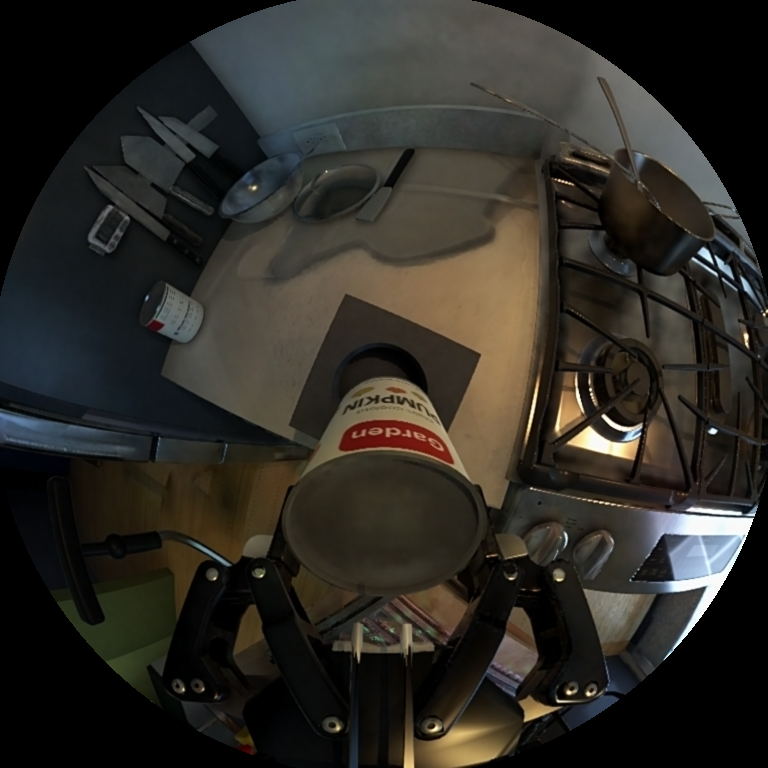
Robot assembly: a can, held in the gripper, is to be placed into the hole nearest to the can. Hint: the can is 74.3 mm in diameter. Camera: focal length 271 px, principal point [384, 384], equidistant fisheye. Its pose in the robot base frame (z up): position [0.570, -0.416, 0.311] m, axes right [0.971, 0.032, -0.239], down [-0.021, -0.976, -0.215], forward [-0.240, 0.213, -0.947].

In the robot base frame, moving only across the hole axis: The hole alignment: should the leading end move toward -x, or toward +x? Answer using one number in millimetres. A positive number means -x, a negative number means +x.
+3.9
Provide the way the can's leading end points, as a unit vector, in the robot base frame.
[-0.22, 0.43, -0.88]
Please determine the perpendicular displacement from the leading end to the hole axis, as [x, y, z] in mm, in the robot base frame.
[-3.9, 23.4, 7.0]
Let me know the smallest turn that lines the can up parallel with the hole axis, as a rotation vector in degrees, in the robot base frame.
[-11, 0, 3]
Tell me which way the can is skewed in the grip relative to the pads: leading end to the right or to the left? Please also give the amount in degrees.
0°
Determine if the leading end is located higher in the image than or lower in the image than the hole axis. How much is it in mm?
24.3 mm lower
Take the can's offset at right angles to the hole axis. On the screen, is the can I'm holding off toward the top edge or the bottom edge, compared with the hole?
bottom
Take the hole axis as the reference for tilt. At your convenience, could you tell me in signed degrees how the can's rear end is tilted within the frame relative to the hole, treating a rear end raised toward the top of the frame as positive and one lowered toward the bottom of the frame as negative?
-12°
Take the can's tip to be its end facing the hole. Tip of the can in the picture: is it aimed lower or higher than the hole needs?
higher
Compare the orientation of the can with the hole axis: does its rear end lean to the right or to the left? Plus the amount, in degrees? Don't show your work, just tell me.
0°
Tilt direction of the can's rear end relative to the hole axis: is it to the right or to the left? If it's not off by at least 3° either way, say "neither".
neither
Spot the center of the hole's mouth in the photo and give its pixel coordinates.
[379, 391]
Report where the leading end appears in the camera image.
[385, 426]
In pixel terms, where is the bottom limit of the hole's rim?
[379, 438]
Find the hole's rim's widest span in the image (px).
96
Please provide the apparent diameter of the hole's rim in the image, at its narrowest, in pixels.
95
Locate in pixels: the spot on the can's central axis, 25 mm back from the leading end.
[385, 440]
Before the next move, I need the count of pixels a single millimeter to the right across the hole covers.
1.3
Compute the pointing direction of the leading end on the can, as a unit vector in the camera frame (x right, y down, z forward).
[0.01, -0.23, 0.97]
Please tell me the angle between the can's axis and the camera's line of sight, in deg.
22
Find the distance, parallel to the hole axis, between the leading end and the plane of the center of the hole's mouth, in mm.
Unclear from nearly end-on: about 0 to 22 mm. A side view would help.
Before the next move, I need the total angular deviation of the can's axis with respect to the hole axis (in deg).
12
